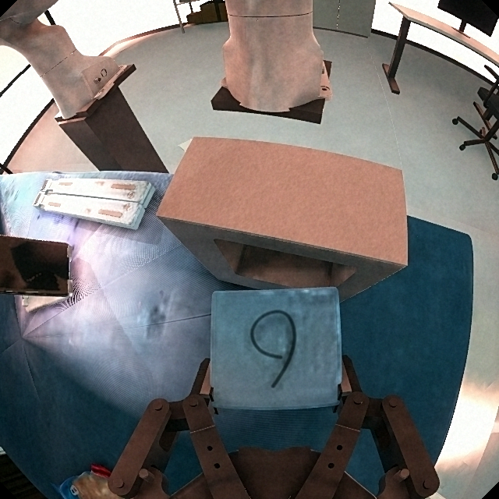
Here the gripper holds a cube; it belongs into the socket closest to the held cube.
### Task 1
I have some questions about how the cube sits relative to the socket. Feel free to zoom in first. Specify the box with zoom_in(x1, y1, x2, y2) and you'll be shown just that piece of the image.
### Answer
zoom_in(150, 130, 440, 420)
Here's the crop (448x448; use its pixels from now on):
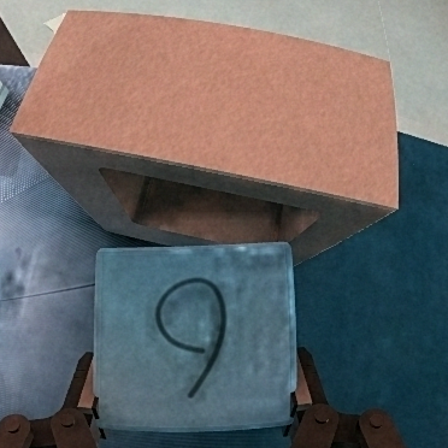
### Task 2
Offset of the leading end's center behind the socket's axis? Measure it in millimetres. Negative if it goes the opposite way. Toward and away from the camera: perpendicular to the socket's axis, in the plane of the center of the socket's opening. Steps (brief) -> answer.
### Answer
Leading end at (194,254), socket at (206,220)
Gap along the axis ≈ 11.9 mm
Pushed straight in, it lands at (200,229)
Its miss has a component of 10.1 px away from the viewer
Scale that way ≈ 0.56 px/mm
Offset = 10.1 / 0.56 = 18.0 mm
Answer: +18.0
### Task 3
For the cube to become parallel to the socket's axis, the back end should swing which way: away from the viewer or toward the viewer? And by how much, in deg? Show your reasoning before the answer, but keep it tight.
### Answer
If it were straight, the cube would be seen about 81° from end-on
It's seen about 85° from end-on
Its back end leans 85 - 81 = 4° away from the viewer, so its leading end points toward the viewer
Answer: Toward, 4°
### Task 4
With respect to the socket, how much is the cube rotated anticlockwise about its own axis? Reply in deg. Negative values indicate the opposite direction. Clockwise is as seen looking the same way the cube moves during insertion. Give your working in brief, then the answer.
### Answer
Across its leading end, its midline runs from (116,256) to (272,250)
Matched to the socket, that would run from (116,256) to (272,250)
So it's rolled about 0°
Answer: 0
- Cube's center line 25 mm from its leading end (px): (195,311)
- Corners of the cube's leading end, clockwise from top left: (95,247), (293,239), (258,258), (130,262)
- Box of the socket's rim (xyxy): [95, 165, 325, 253]
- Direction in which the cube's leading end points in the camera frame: [-0.01, -0.96, 0.29]
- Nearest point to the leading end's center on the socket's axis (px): (199,248)
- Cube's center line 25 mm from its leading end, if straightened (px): (181,310)
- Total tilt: 15°
